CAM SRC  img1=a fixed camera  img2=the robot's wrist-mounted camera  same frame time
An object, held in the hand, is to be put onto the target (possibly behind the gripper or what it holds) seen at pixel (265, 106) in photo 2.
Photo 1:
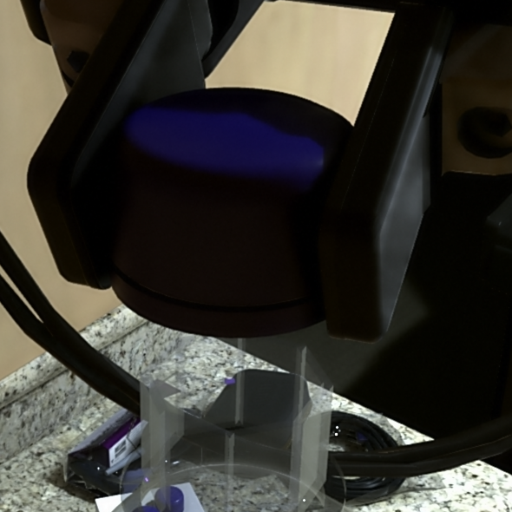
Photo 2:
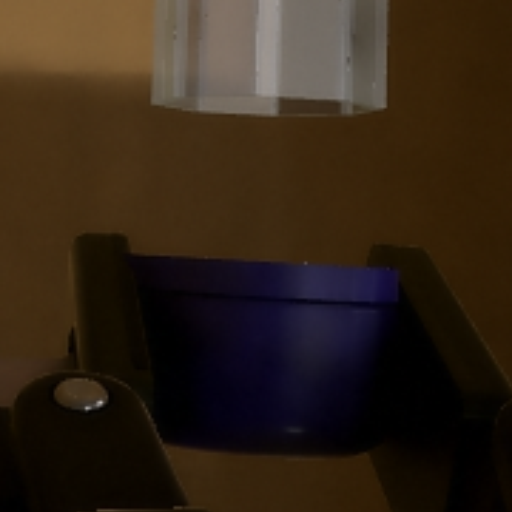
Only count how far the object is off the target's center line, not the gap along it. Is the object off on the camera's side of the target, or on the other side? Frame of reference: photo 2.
the other side
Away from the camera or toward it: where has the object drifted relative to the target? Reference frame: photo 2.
Away from it
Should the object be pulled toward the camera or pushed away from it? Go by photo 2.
pulled
